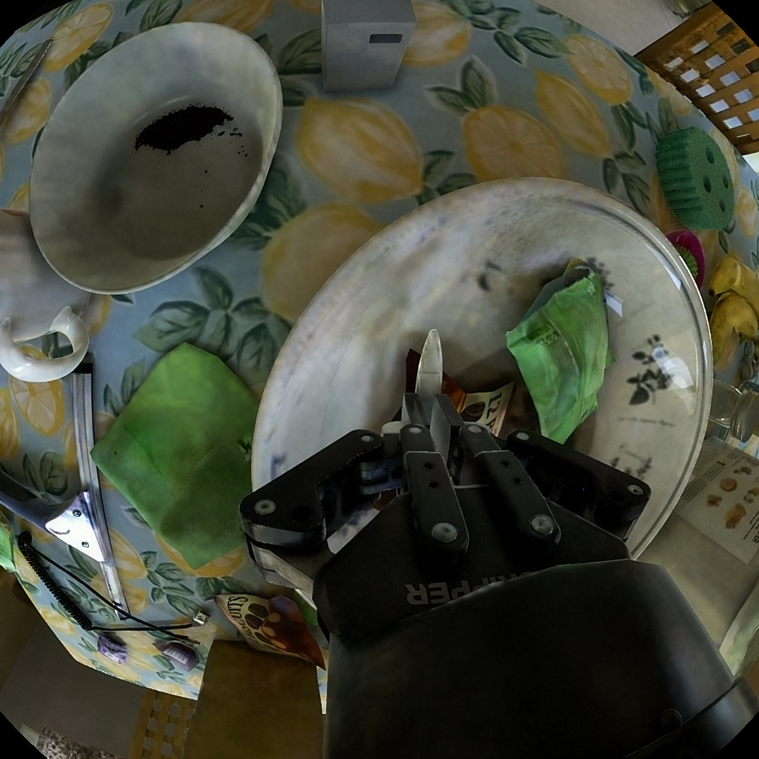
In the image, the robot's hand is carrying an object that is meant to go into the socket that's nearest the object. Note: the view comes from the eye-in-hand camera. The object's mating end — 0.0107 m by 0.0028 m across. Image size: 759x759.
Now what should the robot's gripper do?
Tilt the object's tail end 11.5 deg right and 2.2 deg to the near side, pivoting on its leading end. Turn it 5.7 deg clockwise, as seen from its tail end. Then push it straight in.
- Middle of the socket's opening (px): (385, 38)
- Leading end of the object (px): (434, 329)
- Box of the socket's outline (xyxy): [368, 34, 403, 43]
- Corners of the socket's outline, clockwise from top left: (370, 34), (403, 34), (400, 43), (368, 43)
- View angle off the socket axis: 51.8 deg
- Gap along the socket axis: 152 mm
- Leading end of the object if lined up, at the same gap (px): (433, 330)
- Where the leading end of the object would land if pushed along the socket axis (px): (386, 39)
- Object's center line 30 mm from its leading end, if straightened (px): (440, 390)
